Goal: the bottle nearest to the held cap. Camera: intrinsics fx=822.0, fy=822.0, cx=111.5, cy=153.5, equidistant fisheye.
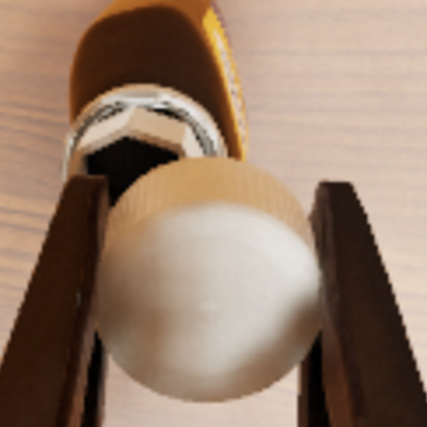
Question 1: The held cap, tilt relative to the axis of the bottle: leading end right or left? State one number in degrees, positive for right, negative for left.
-3
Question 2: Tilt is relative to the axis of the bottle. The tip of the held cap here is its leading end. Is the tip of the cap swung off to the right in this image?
No.
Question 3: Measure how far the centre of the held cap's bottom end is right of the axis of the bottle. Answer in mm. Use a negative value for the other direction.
12.9
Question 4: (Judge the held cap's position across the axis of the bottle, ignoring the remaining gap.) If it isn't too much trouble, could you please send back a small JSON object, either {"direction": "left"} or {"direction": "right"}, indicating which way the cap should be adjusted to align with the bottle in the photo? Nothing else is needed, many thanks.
{"direction": "left"}
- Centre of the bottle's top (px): (132, 199)
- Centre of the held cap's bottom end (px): (207, 256)
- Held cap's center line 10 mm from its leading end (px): (208, 290)
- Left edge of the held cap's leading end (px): (103, 234)
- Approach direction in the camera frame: [0.16, -0.31, 0.94]
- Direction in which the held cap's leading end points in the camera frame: [0.10, -0.32, 0.94]
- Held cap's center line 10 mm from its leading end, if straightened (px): (203, 289)
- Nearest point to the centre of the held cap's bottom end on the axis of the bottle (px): (115, 247)
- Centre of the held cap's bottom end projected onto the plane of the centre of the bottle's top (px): (213, 207)
